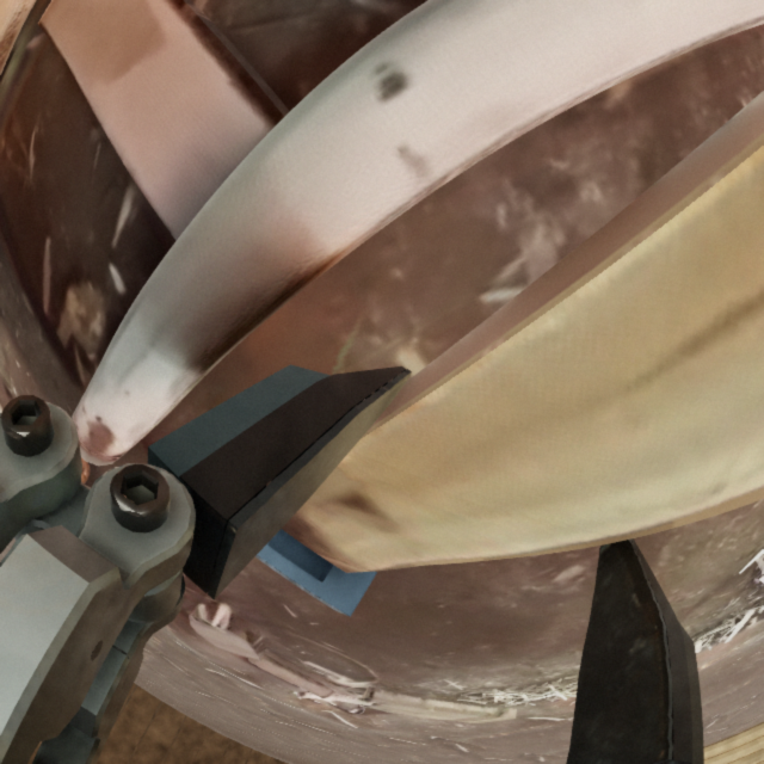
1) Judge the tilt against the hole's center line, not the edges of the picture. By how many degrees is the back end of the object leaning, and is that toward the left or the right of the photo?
4°, toward the right.
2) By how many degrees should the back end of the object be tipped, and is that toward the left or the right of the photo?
4°, toward the left.
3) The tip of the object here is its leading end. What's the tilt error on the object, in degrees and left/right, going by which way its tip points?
4° left
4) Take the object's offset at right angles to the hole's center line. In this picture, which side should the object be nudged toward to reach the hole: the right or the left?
It should be nudged toward the left.
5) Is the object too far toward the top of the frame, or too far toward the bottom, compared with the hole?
Too far toward the top
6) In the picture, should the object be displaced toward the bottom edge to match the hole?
Yes
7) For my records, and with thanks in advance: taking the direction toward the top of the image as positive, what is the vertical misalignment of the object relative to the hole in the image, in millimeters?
+4 mm
